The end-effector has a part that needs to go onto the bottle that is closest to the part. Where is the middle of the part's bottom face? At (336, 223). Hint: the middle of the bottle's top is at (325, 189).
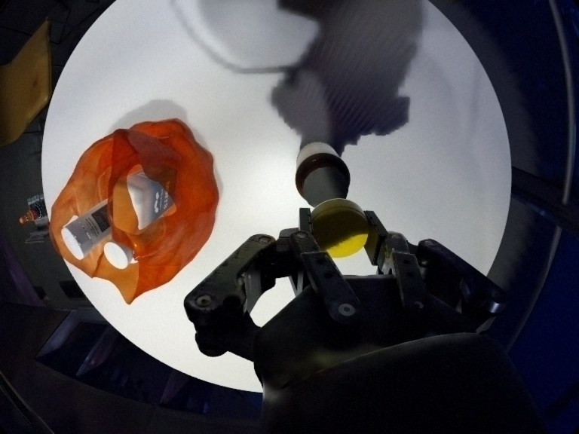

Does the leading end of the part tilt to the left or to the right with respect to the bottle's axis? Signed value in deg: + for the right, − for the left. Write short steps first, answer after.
Leading end at (336, 223)
10 mm back along its center line: (338, 232)
If it were straight, that would be at (338, 230)
The difference has a component of 0.9 px to the left
At about 1.54 px/mm, that's 0.9 / 1.54 = 0.6 mm
Its back end leans asin(0.6 / 10) = 3° that way, so its leading end points to the right
Answer: +3

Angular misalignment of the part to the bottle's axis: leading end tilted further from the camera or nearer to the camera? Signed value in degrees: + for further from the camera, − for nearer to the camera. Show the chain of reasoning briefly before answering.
If it were straight, the part would be seen about 28° from end-on
It's seen about 39° from end-on
Its back end leans 39 - 28 = 11° further from the camera, so its leading end points nearer to the camera
Answer: -11

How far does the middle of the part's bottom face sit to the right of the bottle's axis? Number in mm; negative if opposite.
+0.5

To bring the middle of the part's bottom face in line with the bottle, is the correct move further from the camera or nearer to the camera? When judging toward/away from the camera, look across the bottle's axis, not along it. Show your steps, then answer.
Leading end at (336, 223), bottle at (325, 189)
Gap along the axis ≈ 36.5 mm
Pushed straight on, it lands at (330, 203)
Its miss has a component of 14.4 px further from the camera
Scale that way ≈ 1.16 px/mm
Offset = 14.4 / 1.16 = 12.4 mm
Answer: Nearer
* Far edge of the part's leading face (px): (342, 243)
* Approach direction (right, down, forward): [0.04, -0.42, 0.91]
